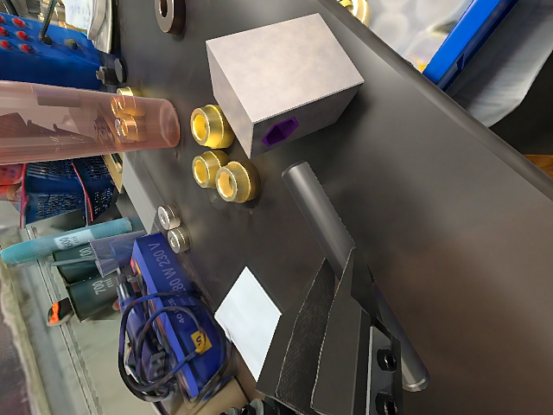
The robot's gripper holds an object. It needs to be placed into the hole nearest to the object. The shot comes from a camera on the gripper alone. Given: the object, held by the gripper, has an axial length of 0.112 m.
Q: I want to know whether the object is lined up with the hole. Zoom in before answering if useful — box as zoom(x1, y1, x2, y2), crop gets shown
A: zoom(210, 100, 400, 290)
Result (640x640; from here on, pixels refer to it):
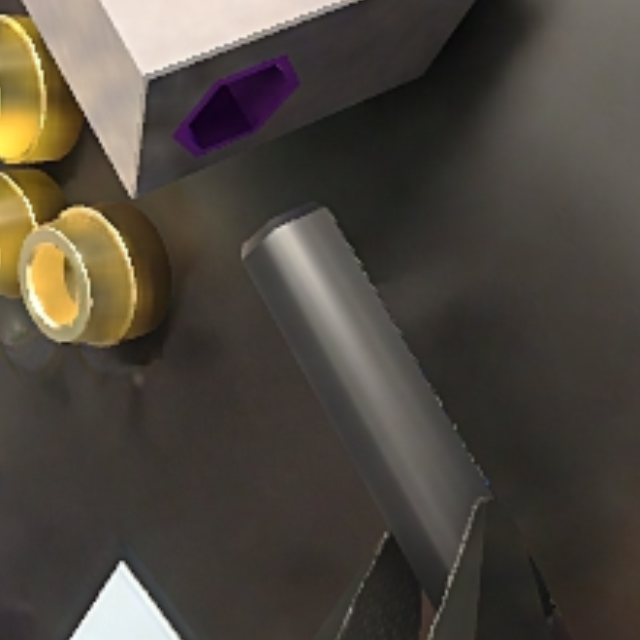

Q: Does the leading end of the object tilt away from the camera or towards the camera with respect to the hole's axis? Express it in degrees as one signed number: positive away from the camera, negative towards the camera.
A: 1

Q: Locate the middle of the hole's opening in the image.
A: (237, 109)

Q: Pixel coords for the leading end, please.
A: (282, 227)

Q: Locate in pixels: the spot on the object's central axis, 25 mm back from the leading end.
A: (362, 369)

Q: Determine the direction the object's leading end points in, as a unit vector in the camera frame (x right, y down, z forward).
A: [-0.47, -0.87, 0.14]

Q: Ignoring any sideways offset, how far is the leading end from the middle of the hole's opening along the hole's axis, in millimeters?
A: 20 mm

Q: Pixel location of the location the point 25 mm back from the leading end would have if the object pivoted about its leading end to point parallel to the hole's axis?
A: (364, 368)

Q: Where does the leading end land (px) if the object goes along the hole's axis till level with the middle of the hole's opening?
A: (220, 121)

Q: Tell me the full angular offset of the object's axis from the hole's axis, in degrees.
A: 1

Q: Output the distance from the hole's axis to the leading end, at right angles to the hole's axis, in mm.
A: 3
